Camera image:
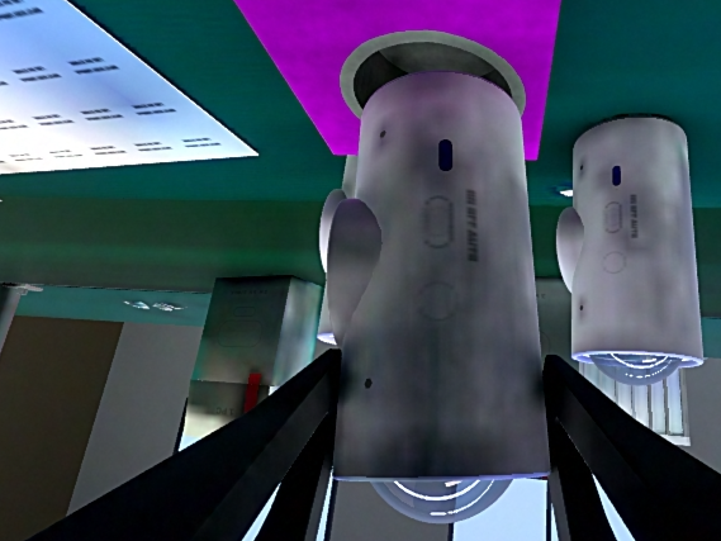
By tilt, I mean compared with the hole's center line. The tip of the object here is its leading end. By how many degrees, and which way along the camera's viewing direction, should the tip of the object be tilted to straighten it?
6° toward the camera
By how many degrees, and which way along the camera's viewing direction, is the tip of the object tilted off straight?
6° away from the camera
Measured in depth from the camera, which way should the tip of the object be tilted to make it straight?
Toward the camera
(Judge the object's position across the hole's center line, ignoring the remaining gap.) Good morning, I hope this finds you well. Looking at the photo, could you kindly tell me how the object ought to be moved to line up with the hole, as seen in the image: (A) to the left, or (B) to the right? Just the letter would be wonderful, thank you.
A
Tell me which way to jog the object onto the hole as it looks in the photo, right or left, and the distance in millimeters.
Left, 3 millimeters
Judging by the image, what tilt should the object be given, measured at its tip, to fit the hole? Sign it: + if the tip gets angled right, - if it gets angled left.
5°
